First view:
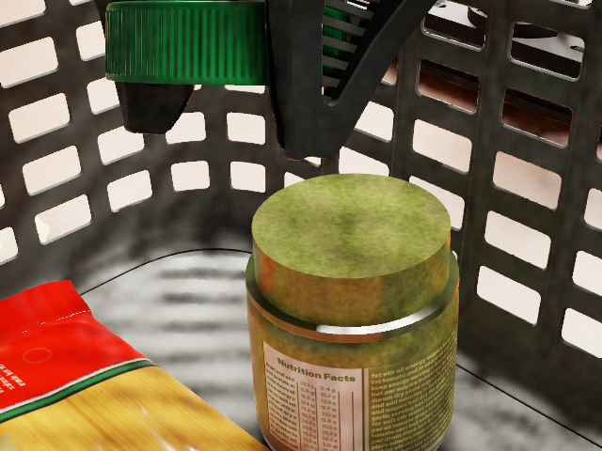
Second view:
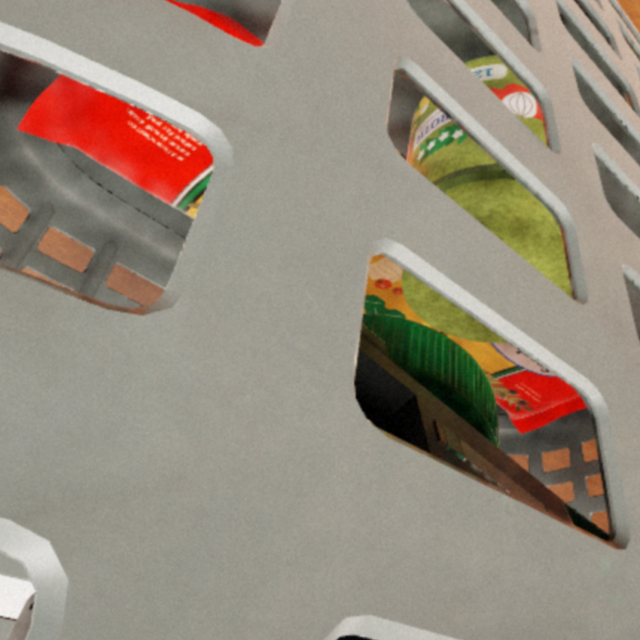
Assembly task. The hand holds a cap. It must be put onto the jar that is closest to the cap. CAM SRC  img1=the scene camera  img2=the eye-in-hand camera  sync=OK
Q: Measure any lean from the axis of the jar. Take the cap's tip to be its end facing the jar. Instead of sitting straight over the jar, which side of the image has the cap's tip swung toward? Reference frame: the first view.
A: Left
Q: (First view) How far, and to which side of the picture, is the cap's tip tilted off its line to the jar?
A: 3° to the left
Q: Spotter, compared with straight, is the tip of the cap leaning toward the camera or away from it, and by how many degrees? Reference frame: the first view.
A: Toward the camera, 22°
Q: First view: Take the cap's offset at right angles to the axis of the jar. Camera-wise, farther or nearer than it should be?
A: Farther
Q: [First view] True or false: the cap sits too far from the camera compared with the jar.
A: True
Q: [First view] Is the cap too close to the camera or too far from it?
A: Too far
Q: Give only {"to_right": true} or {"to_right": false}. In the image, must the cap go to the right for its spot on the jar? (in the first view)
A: {"to_right": true}
